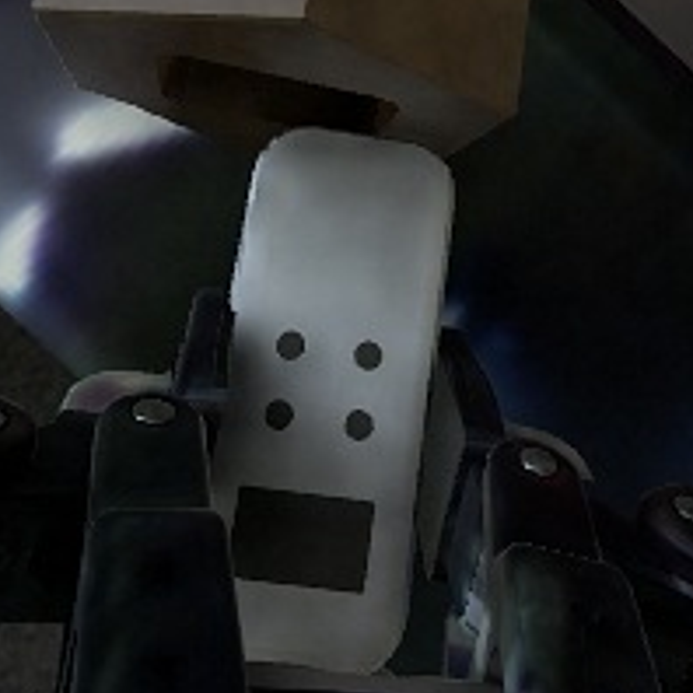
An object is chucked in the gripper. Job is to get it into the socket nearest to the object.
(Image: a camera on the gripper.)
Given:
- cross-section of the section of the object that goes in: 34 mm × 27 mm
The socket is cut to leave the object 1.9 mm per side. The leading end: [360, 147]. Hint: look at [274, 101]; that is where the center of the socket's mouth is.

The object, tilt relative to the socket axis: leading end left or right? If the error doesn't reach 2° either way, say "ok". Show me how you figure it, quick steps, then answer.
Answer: Leading end at [360, 147]
50 mm back along its center line: [316, 441]
If it were straight, that would be at [309, 439]
The difference has a component of 6.3 px right
At about 6.08 px/mm, that's 6.3 / 6.08 = 1.0 mm
Its tail end leans asin(1.0 / 50) = 1° that way, so its leading end points left
Answer: ok
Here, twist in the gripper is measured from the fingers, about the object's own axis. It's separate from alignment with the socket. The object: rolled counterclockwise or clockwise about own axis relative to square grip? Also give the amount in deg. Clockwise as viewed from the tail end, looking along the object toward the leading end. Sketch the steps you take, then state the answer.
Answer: Across its leading end, its midline runs from [290, 137] to [430, 157]
Square in the fingers, that would run from [290, 135] to [428, 159]
So it's rolled about 7° counterclockwise
Answer: 7° counterclockwise
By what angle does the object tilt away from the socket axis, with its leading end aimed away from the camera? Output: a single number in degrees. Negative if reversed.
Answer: 2
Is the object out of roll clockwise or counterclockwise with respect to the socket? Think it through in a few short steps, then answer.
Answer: Across its leading end, its midline runs from [290, 137] to [430, 157]
Matched to the socket, that would run from [290, 134] to [428, 159]
So it's rolled about 9° counterclockwise
Answer: counterclockwise
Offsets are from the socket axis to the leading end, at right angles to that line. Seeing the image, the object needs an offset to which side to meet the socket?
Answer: The left
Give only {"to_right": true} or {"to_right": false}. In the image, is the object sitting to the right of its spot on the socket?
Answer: {"to_right": true}
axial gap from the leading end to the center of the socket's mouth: 2.0 mm
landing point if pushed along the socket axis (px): [362, 136]
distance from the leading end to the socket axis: 21.2 mm
